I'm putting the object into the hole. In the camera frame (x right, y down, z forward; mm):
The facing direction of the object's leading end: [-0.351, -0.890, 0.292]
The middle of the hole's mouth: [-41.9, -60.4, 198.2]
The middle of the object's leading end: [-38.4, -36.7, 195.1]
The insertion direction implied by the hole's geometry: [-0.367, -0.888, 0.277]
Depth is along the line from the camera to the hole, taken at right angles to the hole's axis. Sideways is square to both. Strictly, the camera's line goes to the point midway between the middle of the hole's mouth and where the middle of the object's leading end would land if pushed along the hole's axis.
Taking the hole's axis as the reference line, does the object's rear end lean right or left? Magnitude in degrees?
left, 1°

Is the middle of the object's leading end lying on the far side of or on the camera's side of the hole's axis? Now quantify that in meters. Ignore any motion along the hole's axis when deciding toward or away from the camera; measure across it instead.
far side, 0.004 m

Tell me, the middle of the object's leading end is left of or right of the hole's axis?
left

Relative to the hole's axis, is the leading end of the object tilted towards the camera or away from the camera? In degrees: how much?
away, 1°
